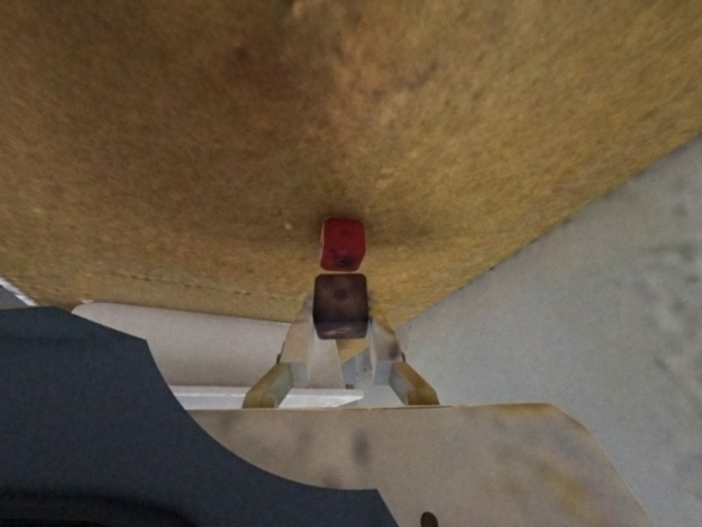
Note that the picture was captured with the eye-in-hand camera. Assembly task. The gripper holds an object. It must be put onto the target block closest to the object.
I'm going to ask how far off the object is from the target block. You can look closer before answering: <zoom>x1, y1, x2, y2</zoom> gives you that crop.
<zoom>270, 190, 420, 340</zoom>
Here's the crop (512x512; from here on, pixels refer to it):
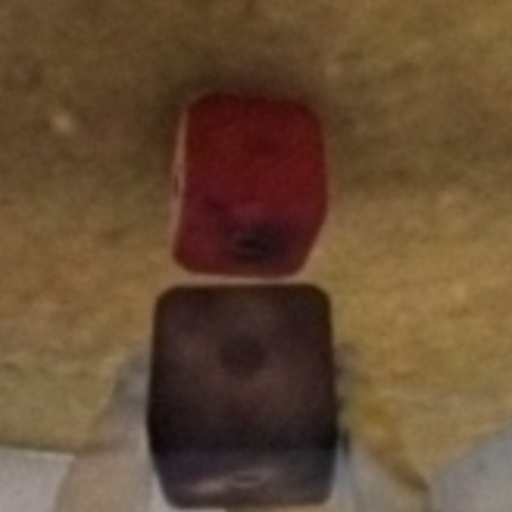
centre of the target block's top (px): (247, 245)
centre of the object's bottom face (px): (245, 323)
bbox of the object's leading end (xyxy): [156, 277, 327, 363]
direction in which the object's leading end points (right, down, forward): [-0.02, -0.81, 0.58]
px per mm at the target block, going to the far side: 2.4
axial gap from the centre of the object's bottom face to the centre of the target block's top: 21 mm
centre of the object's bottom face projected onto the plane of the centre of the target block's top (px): (243, 241)
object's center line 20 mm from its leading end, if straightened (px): (247, 409)
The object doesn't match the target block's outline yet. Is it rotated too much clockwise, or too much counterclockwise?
It's rotated too much counterclockwise.
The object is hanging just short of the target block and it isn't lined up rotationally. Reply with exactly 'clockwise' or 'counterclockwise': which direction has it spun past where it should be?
counterclockwise
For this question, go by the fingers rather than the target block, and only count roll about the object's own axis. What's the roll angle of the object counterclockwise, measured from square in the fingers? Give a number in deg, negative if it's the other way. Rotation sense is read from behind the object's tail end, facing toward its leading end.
+2.8
